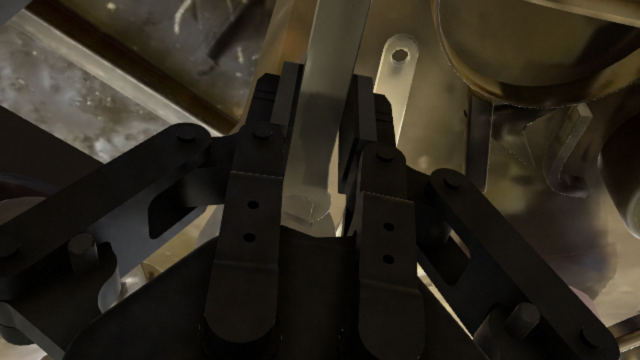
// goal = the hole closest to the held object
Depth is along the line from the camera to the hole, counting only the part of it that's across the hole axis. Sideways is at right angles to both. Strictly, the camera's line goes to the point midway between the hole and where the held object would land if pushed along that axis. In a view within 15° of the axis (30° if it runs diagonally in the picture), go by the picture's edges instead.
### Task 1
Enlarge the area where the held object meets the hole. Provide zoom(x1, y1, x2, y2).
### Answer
zoom(260, 30, 540, 310)
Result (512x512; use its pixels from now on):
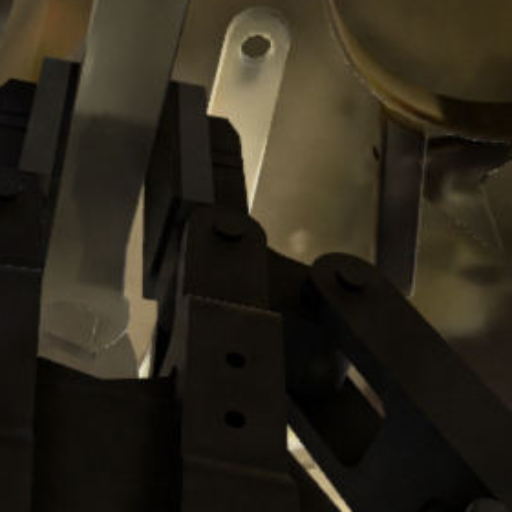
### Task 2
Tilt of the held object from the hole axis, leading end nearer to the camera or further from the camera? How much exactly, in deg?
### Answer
11° further
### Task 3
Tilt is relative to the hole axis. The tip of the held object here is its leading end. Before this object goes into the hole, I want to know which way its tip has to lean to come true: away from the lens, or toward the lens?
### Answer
Toward the lens
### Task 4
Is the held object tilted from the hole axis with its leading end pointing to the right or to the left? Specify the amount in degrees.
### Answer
16° right
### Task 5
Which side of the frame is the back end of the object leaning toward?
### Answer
Left
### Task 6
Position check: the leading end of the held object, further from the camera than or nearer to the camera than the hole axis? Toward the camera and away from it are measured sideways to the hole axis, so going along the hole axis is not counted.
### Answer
nearer
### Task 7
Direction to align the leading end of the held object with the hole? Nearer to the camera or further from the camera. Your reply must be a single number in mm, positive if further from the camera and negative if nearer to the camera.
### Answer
4
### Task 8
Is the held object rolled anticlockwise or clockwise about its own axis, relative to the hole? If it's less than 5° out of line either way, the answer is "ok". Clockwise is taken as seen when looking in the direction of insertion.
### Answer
ok
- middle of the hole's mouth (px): [44, 337]
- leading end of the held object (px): [62, 342]
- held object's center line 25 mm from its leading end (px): [79, 268]
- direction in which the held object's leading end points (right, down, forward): [-0.18, 0.68, 0.71]
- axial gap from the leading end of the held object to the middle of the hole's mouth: 6 mm
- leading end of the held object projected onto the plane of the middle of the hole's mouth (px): [51, 355]
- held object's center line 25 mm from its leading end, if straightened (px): [116, 274]
